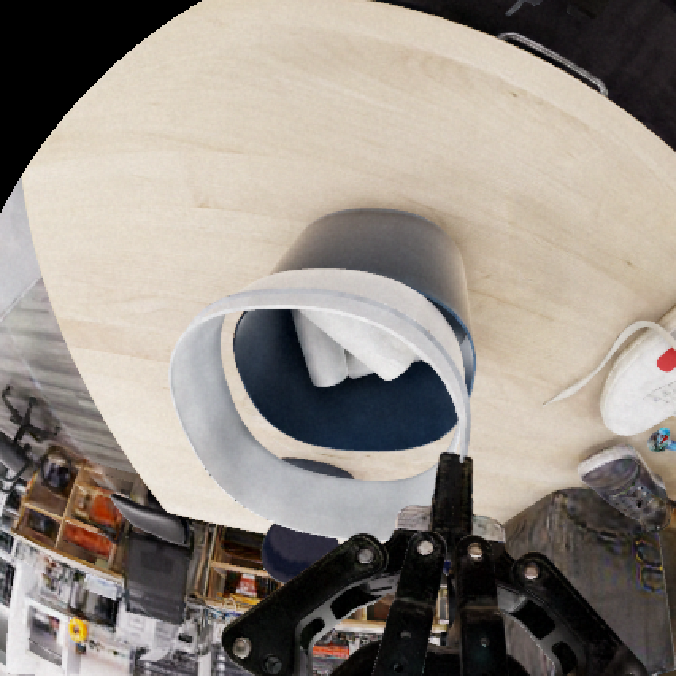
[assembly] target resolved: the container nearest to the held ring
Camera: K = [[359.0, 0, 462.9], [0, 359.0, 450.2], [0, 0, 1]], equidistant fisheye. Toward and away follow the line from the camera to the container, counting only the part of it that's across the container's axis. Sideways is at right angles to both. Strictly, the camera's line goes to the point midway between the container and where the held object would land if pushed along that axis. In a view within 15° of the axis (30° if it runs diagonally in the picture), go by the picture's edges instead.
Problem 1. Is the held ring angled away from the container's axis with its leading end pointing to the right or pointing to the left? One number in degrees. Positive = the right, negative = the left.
9
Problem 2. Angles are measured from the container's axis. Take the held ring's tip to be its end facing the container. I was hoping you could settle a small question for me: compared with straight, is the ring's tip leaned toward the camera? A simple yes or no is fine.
No
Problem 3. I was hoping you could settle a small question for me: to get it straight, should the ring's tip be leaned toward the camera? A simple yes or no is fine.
Yes
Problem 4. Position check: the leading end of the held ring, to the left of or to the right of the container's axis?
left
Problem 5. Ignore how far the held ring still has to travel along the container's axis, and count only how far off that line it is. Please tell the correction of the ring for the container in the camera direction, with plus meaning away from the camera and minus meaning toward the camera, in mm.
+11.2 mm
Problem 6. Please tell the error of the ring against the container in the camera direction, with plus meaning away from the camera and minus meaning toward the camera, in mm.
-11.2 mm
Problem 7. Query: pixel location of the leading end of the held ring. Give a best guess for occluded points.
[333, 394]
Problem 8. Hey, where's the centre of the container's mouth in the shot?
[352, 385]
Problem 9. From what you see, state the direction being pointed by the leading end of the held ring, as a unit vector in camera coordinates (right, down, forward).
[0.04, -0.70, 0.71]
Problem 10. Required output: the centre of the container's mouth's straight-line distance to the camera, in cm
20.0 cm
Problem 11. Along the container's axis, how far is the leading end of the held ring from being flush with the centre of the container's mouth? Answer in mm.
18.7 mm
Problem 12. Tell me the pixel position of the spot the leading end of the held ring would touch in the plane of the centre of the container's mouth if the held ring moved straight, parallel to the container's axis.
[339, 367]
